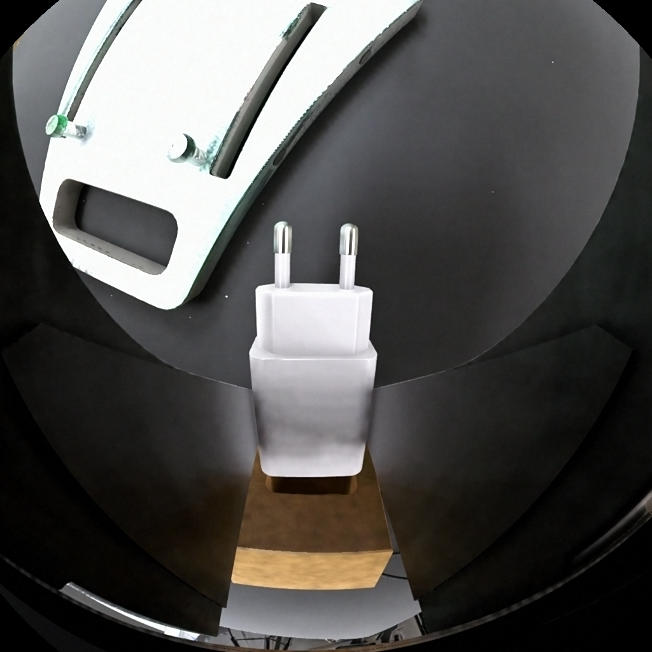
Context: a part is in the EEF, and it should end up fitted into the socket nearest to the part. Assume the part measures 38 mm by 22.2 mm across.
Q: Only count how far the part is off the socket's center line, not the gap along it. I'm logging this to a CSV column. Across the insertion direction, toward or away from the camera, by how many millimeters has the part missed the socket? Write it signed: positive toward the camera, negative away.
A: 6
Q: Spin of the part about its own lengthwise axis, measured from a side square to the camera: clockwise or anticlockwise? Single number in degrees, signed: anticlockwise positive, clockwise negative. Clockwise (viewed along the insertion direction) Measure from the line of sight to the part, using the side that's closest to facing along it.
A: +2
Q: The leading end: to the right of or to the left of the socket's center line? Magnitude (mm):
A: 0 mm
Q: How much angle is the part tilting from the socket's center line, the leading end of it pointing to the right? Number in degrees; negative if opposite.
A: +1
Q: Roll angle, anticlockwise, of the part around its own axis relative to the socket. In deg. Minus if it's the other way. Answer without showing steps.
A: +2
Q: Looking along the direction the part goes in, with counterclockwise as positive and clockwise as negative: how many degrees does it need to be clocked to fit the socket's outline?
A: -2°
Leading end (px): [311, 456]
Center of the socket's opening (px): [311, 474]
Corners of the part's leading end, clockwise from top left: [265, 437], [355, 437], [364, 475], [259, 475]
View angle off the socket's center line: 42°
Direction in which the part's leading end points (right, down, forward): [-0.04, 0.95, 0.31]
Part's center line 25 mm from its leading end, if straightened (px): [313, 405]
